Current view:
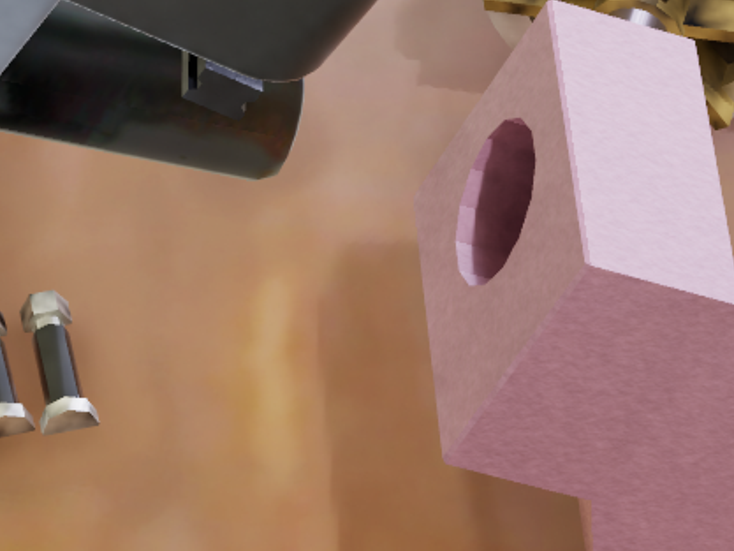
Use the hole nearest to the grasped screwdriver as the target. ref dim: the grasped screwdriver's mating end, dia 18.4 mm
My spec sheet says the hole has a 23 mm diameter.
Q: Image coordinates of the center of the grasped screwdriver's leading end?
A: (294, 117)

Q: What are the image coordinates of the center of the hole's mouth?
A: (495, 201)

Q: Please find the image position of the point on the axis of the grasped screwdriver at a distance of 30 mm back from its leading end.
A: (64, 73)

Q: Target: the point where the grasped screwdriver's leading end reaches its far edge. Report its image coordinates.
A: (282, 113)

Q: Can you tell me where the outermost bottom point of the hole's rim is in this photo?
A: (471, 286)

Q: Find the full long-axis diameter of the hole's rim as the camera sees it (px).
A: 173 px

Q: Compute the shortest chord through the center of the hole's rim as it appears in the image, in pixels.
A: 67 px

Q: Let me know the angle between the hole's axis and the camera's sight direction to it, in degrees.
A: 67.2°

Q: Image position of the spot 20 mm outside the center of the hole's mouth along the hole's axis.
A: (357, 164)

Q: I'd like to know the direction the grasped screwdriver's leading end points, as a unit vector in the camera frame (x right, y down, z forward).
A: [0.97, 0.18, 0.17]

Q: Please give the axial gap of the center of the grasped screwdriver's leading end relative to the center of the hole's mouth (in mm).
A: 33.2 mm

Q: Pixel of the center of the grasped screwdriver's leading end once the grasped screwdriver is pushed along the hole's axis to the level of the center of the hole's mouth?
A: (526, 181)

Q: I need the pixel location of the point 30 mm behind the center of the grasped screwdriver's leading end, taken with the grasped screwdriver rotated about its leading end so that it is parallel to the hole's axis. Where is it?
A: (77, 57)

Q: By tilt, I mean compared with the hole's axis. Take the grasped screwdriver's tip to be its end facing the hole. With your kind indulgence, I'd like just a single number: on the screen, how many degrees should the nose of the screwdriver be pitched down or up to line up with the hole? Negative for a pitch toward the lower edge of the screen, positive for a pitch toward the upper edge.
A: -4.7°

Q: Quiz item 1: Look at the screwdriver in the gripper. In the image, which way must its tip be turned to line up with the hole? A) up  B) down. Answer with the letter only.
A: B

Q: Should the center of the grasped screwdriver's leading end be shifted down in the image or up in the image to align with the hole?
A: Down

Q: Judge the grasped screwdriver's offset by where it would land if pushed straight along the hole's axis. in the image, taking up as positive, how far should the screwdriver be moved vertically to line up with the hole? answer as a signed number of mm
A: -3.7 mm

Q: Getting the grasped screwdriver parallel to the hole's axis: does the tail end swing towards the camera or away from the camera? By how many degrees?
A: Towards, 8.9°

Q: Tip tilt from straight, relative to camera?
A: 8.9° toward the camera.

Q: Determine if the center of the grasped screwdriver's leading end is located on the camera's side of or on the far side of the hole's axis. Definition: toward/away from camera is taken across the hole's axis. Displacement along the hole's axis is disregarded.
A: Camera's side

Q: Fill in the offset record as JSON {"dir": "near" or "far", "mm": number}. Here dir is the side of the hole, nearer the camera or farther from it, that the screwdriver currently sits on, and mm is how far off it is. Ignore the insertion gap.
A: {"dir": "near", "mm": 8.2}
